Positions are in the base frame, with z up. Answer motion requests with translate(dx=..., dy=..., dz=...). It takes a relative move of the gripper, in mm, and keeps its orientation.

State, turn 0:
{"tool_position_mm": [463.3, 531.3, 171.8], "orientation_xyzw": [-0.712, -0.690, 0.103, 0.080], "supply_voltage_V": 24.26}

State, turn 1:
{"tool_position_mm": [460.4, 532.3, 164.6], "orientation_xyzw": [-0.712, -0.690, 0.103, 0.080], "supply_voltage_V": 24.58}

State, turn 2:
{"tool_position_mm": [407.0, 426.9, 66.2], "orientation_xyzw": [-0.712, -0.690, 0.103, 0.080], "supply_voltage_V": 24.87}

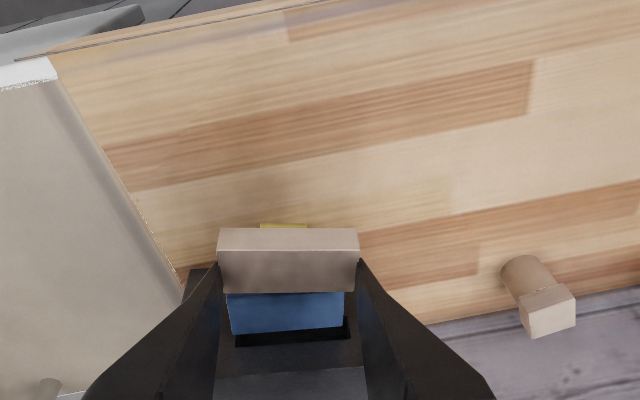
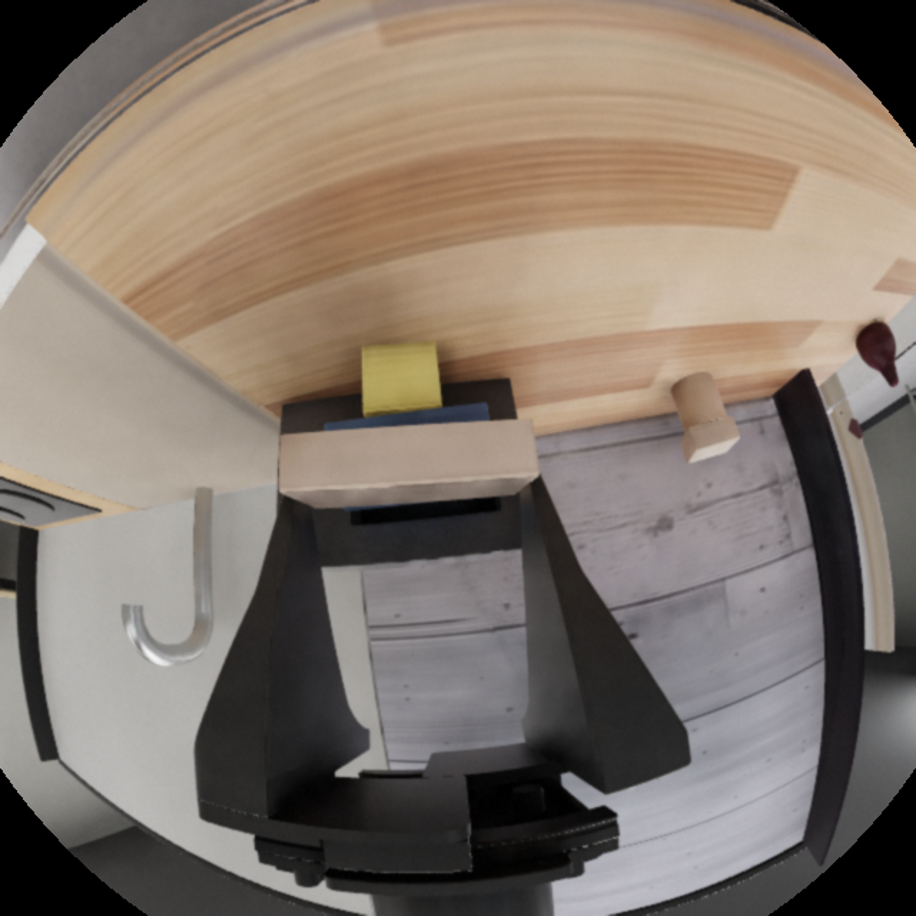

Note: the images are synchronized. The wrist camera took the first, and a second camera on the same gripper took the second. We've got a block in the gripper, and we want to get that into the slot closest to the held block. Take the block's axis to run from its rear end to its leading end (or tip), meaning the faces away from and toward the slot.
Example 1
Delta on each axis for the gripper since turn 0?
[-56.3, -104.4, -105.6]
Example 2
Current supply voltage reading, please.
24.87 V
